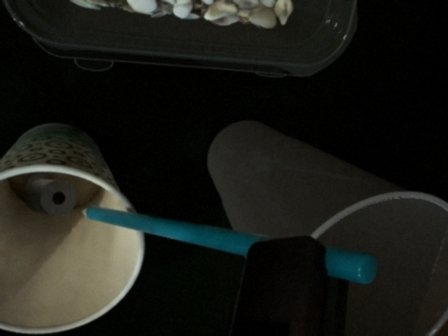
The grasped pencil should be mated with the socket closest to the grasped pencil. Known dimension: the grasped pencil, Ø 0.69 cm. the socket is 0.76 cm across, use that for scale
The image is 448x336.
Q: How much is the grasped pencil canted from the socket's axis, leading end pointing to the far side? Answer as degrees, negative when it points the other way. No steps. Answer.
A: 0.6
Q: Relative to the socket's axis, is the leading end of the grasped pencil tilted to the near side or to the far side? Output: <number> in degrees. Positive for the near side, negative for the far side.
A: -0.6
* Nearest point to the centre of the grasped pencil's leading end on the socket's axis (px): (80, 200)
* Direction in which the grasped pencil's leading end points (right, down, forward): [-0.62, 0.00, 0.79]
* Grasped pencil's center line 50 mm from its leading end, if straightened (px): (125, 217)
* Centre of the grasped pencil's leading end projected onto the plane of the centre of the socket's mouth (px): (60, 207)
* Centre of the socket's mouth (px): (58, 198)
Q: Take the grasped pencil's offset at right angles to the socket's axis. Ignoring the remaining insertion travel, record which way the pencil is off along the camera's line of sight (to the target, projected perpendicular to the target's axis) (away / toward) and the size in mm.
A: Away, 2.0 mm
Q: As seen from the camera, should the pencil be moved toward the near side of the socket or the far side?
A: near
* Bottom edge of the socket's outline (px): (57, 204)
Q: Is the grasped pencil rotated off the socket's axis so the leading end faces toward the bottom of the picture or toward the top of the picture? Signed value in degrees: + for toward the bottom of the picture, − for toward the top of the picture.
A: -0.8
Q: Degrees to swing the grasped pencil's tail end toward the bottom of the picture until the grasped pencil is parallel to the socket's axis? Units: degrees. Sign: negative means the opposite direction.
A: -0.8
